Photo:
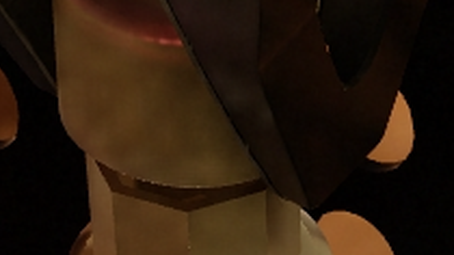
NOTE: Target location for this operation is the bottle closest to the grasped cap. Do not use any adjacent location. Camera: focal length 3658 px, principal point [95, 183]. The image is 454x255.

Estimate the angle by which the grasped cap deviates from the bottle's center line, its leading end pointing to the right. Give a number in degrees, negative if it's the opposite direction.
-2
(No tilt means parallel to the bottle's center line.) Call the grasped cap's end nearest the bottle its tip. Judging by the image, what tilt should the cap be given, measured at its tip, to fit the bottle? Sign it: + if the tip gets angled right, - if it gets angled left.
2°
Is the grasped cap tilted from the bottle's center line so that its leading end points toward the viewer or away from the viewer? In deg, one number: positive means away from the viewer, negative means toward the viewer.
-3
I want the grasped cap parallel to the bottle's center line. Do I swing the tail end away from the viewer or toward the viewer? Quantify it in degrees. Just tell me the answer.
3° toward
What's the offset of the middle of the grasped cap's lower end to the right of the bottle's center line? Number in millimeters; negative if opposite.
0
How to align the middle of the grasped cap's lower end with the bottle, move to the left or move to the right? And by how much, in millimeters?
0 mm
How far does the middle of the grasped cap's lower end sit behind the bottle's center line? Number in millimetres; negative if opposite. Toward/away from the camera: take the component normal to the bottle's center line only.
0
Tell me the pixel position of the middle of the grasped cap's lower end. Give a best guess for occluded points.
[191, 115]
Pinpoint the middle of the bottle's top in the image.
[191, 140]
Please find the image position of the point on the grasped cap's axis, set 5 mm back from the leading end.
[191, 77]
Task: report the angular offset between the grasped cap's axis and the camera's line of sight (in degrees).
53
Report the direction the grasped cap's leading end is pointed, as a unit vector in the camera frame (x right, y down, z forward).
[0.02, 0.78, 0.62]
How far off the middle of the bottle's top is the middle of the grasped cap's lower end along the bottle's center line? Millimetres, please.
4 mm
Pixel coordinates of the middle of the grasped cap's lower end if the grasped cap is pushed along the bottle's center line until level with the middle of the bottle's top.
[193, 142]
